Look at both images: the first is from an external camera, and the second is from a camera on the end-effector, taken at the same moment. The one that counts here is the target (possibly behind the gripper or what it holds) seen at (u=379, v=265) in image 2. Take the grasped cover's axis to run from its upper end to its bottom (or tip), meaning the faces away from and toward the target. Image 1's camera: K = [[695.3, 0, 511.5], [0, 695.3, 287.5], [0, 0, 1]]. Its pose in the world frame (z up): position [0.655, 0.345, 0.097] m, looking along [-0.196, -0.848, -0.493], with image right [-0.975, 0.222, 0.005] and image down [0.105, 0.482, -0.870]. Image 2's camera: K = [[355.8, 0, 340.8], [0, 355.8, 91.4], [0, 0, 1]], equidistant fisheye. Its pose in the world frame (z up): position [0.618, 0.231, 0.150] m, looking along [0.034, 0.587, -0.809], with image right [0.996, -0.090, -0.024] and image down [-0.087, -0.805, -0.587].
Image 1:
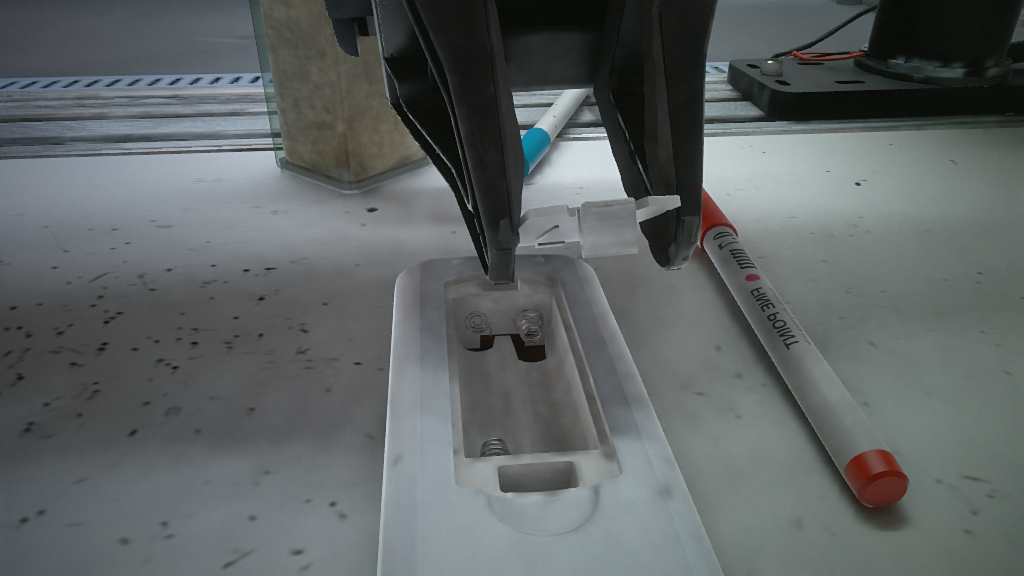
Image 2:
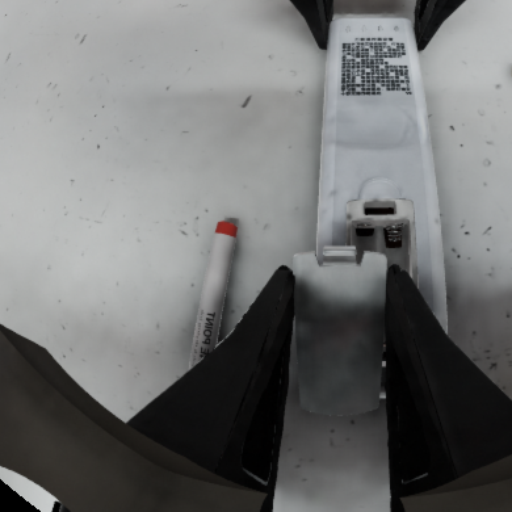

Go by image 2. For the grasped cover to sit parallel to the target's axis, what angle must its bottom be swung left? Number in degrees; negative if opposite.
-2
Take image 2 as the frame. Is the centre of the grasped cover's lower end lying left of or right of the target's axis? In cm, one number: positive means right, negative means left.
-1.34
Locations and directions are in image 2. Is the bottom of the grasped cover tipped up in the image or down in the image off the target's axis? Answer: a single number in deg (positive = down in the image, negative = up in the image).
-31
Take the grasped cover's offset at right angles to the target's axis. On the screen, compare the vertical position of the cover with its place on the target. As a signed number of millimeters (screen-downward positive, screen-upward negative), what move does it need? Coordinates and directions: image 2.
+1.9 mm
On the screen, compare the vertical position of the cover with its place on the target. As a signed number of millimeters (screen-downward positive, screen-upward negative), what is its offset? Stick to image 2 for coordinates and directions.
-1.9 mm
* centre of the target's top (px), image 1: (524, 381)
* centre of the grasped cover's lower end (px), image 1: (610, 255)
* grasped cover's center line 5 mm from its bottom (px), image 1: (607, 224)
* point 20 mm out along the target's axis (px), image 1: (525, 283)
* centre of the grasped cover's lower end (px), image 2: (339, 248)
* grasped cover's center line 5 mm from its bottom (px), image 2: (339, 254)
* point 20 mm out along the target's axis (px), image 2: (384, 256)
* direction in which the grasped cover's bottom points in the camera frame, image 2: [-0.02, 0.09, 1.00]
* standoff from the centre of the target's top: 2.51 cm
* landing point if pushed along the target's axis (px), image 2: (341, 261)
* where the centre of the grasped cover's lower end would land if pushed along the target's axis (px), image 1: (599, 381)
